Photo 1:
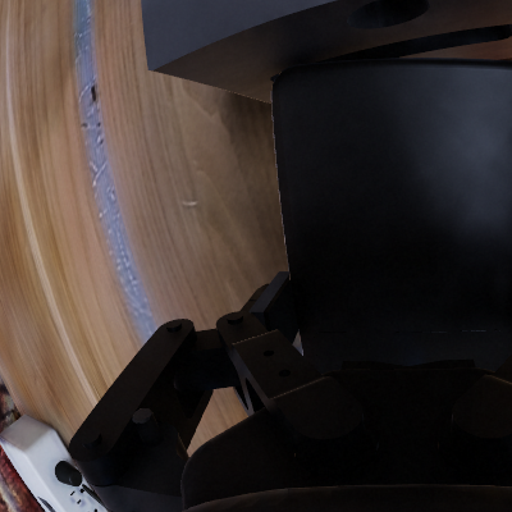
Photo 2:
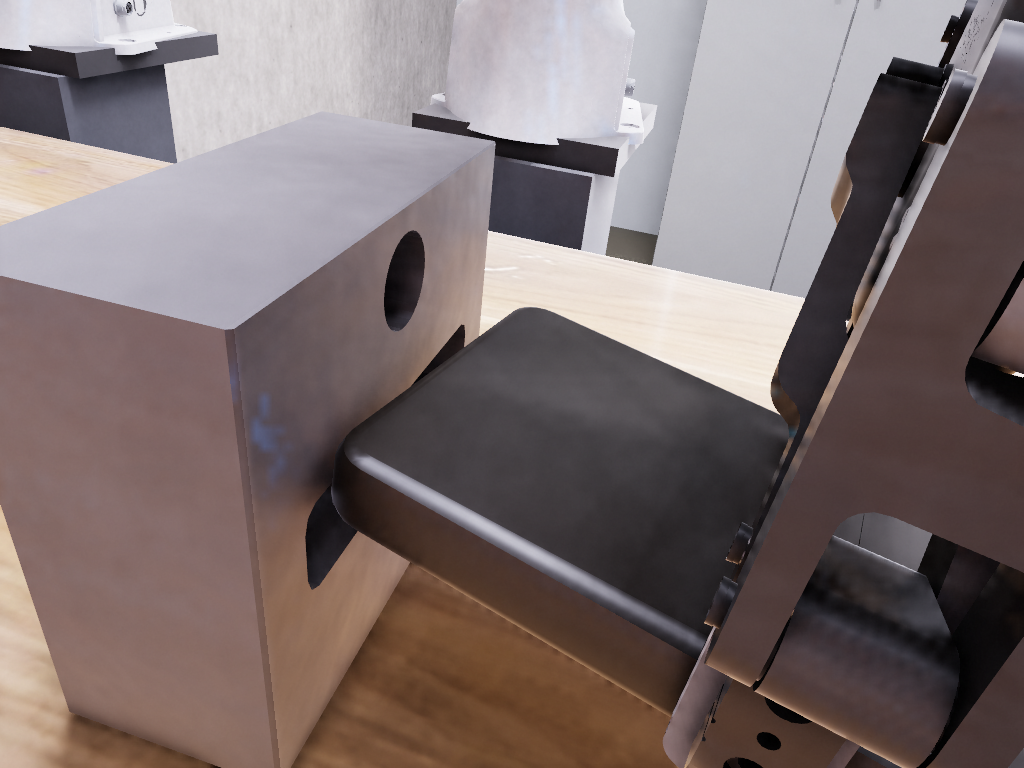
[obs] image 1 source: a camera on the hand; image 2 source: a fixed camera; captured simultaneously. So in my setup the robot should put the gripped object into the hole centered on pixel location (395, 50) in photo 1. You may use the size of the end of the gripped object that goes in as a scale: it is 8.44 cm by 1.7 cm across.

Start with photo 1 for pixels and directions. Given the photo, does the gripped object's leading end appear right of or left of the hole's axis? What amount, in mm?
Right, 2.3 mm

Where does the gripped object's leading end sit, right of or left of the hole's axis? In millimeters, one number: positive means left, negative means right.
-2.3

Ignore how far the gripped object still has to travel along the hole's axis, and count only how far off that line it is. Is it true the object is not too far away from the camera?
Yes

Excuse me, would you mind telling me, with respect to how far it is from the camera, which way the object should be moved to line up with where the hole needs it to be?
Farther from the camera

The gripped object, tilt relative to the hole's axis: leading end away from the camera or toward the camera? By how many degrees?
Toward, 7°

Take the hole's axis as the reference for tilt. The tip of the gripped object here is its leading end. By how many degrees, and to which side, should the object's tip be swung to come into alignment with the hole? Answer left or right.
12 degrees, left

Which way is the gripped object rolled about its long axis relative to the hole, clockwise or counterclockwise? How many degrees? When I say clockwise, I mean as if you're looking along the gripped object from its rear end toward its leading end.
0°
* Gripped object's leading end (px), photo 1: (404, 59)
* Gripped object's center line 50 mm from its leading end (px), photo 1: (406, 210)
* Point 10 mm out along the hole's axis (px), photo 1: (401, 77)
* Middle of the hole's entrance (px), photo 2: (401, 434)
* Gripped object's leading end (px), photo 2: (436, 384)
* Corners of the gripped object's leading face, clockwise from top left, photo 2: (330, 437), (519, 301), (507, 348), (324, 496)
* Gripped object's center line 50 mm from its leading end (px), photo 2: (635, 486)
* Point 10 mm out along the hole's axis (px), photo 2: (440, 444)
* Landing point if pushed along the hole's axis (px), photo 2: (406, 377)
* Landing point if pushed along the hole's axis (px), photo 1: (399, 38)

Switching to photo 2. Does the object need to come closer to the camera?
No.

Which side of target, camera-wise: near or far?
Near.
